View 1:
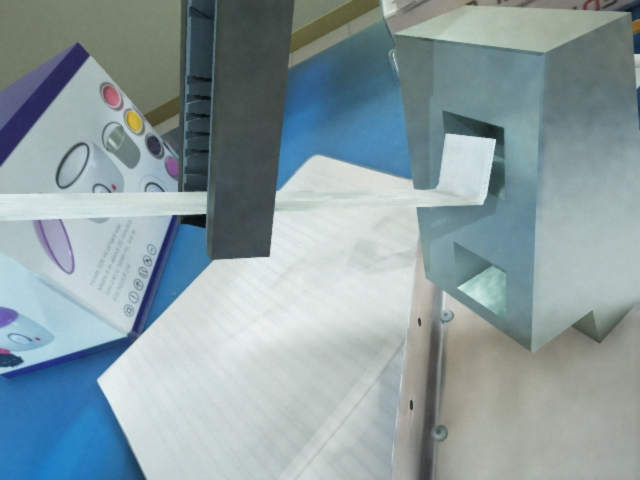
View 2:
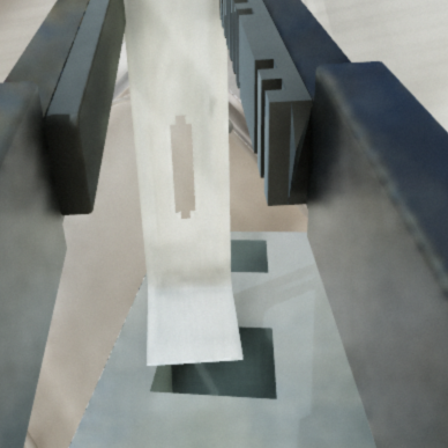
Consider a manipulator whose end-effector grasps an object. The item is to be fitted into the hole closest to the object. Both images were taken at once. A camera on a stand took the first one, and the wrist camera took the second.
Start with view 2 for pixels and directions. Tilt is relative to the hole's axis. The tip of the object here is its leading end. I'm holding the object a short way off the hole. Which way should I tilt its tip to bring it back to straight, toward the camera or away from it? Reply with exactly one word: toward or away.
toward
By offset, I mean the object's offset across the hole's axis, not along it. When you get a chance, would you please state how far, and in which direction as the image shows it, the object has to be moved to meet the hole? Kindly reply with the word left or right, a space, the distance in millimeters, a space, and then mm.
right 4.7 mm
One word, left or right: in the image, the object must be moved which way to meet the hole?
right
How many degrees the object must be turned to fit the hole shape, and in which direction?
9° clockwise
